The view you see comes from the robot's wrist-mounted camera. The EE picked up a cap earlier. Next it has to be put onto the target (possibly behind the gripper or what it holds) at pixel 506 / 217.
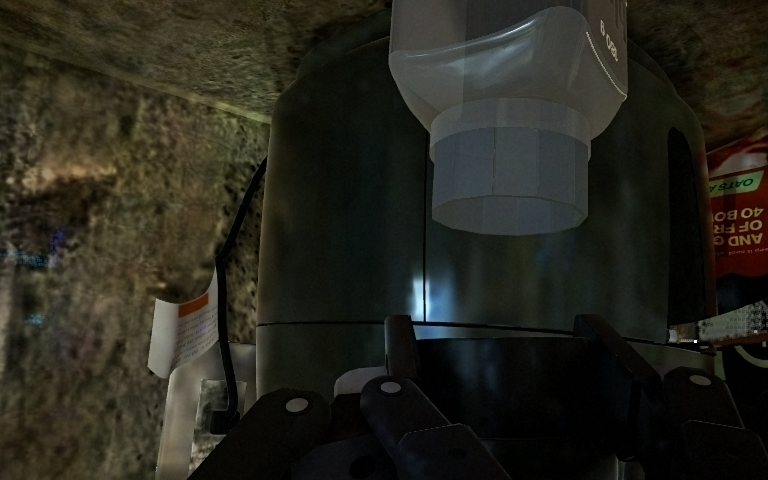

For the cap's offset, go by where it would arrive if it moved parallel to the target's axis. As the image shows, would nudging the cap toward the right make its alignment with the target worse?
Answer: No
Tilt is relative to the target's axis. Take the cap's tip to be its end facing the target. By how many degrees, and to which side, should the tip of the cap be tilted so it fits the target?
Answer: 4.9° to the right
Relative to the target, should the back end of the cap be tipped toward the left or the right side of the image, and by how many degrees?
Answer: Toward the left side, 4.9 degrees
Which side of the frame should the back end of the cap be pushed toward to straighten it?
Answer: Left
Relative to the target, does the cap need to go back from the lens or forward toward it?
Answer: Forward toward the lens, 4.2 mm.
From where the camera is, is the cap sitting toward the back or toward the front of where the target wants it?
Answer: back
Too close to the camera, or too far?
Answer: Too far.
